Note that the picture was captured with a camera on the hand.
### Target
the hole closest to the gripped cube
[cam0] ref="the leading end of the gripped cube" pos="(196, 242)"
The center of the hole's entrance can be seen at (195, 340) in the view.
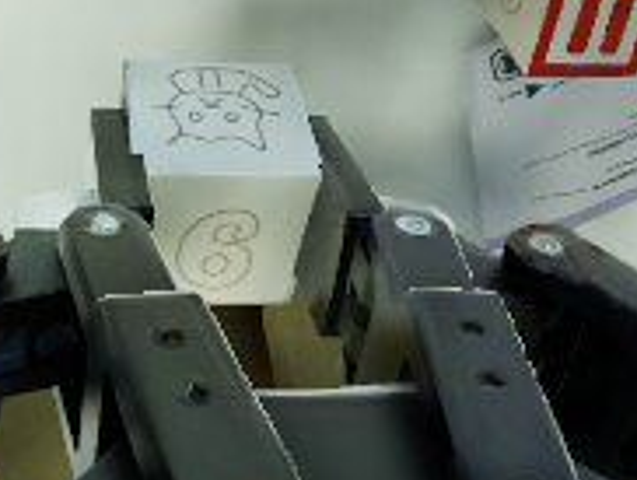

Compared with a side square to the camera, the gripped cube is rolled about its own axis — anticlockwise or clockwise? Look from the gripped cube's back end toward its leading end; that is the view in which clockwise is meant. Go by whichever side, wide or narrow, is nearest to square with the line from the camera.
anticlockwise
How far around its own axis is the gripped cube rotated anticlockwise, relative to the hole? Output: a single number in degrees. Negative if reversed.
-1.8
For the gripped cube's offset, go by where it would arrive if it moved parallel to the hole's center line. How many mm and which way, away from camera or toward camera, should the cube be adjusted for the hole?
3.6 mm toward the camera.
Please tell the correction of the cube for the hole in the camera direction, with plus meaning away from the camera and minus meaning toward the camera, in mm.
-3.6 mm
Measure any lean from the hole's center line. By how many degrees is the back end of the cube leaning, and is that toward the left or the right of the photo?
8.2°, toward the right.
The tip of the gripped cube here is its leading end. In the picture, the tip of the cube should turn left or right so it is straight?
right
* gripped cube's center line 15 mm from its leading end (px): (207, 181)
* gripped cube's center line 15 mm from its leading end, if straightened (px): (195, 181)
